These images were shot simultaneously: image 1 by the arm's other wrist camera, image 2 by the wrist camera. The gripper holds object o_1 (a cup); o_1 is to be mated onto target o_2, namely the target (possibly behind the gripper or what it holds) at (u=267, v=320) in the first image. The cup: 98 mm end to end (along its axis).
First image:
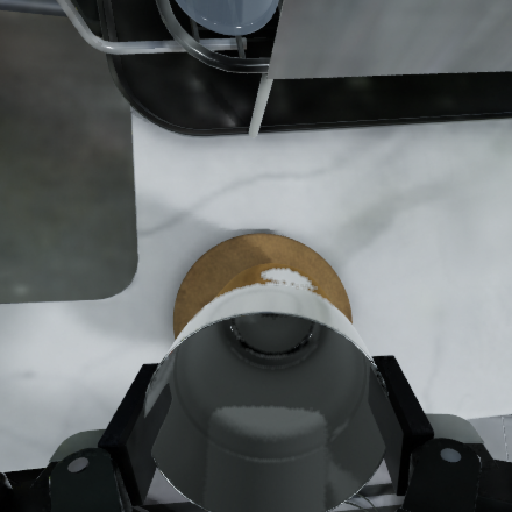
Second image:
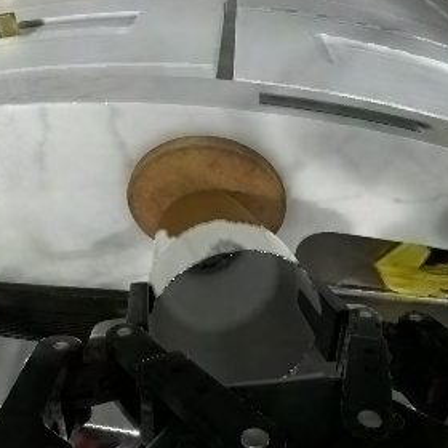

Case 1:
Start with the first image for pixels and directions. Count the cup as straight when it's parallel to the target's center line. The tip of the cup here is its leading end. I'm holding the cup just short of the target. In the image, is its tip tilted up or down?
Up
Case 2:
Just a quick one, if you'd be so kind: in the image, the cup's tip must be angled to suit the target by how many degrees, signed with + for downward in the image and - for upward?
+27.4°
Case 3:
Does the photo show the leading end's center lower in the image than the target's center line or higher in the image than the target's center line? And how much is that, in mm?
lower, 0.4 mm
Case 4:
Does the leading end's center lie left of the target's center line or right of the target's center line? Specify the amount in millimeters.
left, 0.1 mm
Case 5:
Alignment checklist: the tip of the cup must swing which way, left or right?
left
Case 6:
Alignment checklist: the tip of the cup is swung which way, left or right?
right
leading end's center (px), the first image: (273, 315)
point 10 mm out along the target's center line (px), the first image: (270, 317)
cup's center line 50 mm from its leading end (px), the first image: (271, 357)
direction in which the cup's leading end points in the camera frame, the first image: [-0.01, -0.36, 0.93]
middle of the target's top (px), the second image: (205, 210)
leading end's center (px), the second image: (202, 232)
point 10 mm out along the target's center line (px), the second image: (203, 222)
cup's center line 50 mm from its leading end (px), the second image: (216, 272)
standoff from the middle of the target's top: 18.6 mm
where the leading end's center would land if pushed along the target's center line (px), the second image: (205, 210)
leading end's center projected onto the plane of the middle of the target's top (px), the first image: (267, 321)
